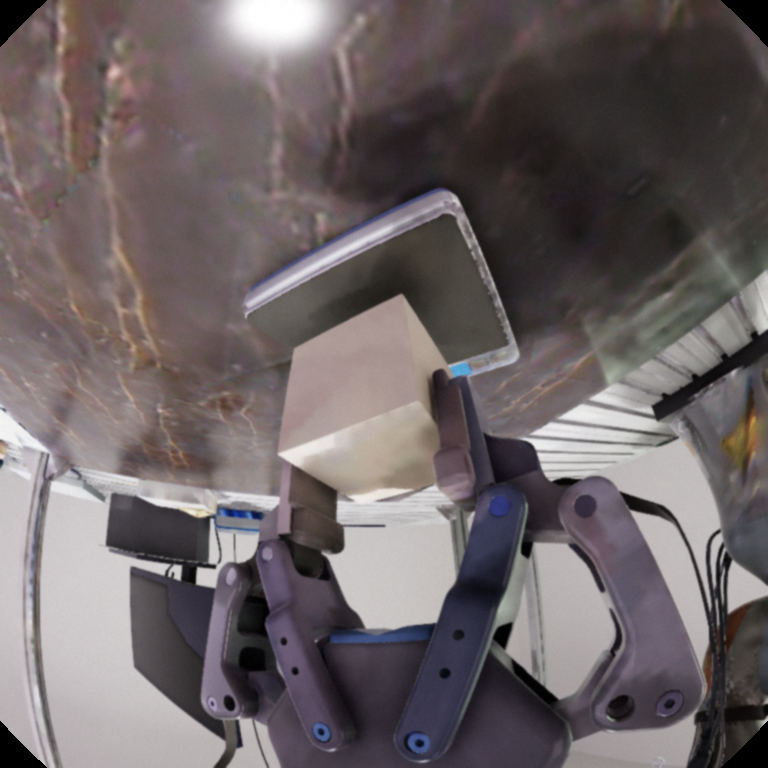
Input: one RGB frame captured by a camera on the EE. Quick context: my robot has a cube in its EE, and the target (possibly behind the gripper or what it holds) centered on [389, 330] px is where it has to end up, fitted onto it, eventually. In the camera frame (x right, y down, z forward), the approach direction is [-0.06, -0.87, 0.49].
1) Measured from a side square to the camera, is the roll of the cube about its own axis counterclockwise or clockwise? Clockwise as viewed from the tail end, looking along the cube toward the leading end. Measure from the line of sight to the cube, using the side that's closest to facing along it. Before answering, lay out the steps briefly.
Across its leading end, its midline runs from [329, 381] to [430, 336]
Square to the camera, that would run from [318, 364] to [435, 357]
So it's rolled about 28° counterclockwise
Answer: counterclockwise
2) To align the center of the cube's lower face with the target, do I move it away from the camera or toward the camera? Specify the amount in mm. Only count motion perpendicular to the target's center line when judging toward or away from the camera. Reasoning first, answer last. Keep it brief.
Leading end at [377, 360], target at [389, 330]
Gap along the axis ≈ 20.5 mm
Pushed straight on, it lands at [374, 323]
Its miss has a component of 7.9 px toward the camera
Scale that way ≈ 1.35 px/mm
Offset = 7.9 / 1.35 = 5.9 mm
Answer: away, 5.9 mm
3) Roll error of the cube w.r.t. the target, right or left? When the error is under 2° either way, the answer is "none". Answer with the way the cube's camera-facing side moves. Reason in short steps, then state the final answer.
Across its leading end, its midline runs from [329, 381] to [430, 336]
Matched to the target, that would run from [329, 381] to [430, 337]
So it's rolled about 0°
Answer: none
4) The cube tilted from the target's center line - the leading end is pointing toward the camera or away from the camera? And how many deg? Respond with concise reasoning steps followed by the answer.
If it were straight, the cube would be seen about 57° from end-on
It's seen about 45° from end-on
Its tail end leans 57 - 45 = 12° toward the camera, so its leading end points away from the camera
Answer: away, 12°
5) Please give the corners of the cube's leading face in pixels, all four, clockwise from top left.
[293, 347], [402, 292], [452, 372], [359, 410]
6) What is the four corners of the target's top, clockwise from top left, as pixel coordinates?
[240, 316], [454, 209], [511, 346], [354, 397]
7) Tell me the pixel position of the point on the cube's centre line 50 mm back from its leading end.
[383, 466]
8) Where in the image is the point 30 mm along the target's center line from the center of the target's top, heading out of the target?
[394, 385]
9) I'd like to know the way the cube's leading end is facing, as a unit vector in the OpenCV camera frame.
[-0.05, -0.75, 0.66]
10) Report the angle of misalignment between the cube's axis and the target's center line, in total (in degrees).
12°
